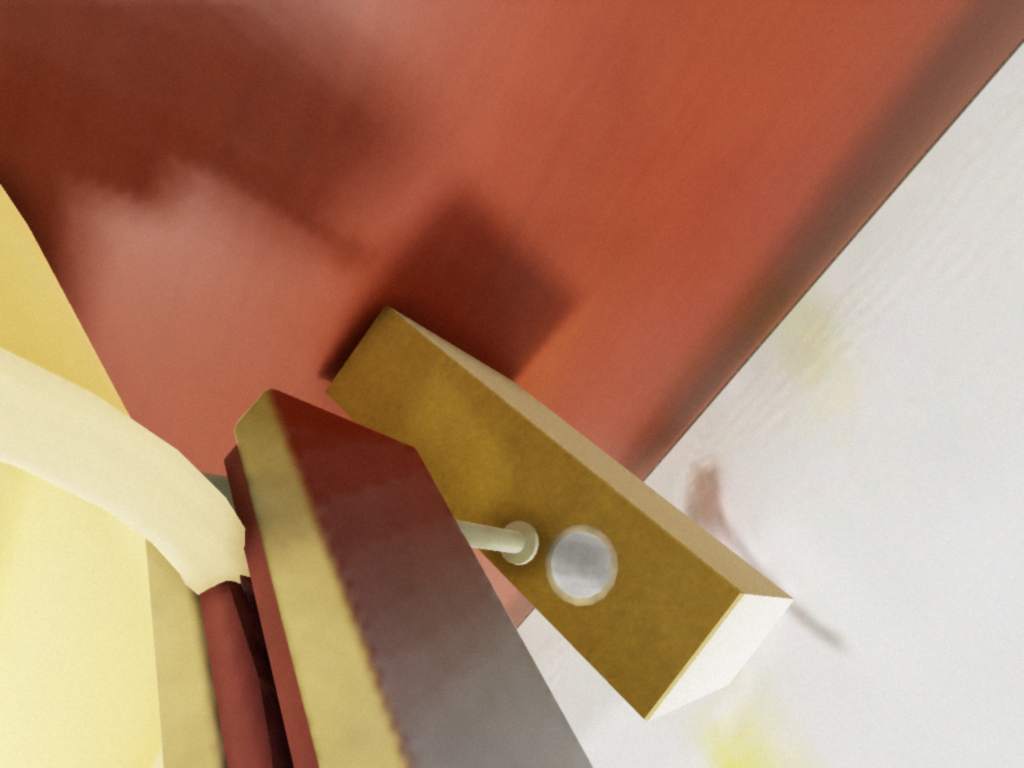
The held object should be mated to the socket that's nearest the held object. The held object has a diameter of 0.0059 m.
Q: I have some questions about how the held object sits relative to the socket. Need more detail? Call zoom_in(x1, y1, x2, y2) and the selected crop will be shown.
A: zoom_in(380, 440, 590, 650)
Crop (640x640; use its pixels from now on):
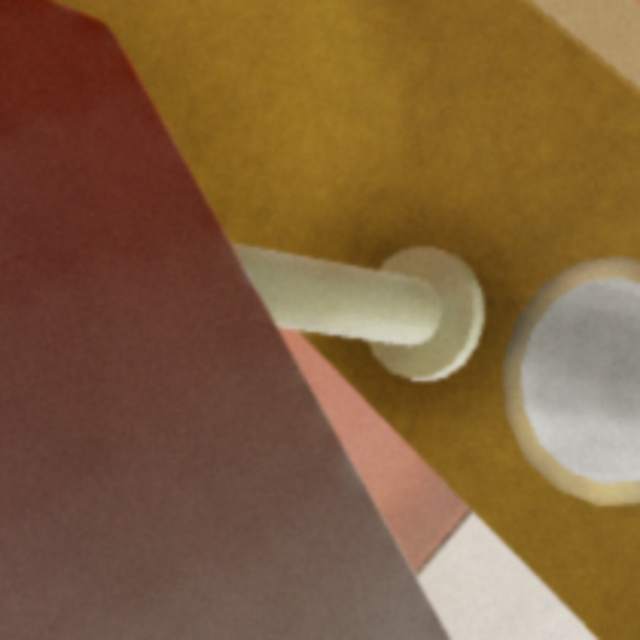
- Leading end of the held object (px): (428, 313)
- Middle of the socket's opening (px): (611, 379)
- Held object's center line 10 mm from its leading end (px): (306, 293)
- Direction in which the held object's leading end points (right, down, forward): [0.52, 0.28, 0.81]
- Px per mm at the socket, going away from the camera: 19.8
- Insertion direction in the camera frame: [0.47, 0.28, 0.83]
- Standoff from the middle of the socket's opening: 6 mm
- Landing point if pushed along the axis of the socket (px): (486, 324)
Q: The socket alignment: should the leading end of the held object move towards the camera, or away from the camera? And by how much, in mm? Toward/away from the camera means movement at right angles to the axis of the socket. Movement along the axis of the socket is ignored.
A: 7 mm towards
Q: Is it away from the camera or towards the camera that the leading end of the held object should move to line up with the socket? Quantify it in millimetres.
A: 7 mm towards
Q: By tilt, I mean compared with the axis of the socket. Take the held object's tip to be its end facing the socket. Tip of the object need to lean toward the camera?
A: No
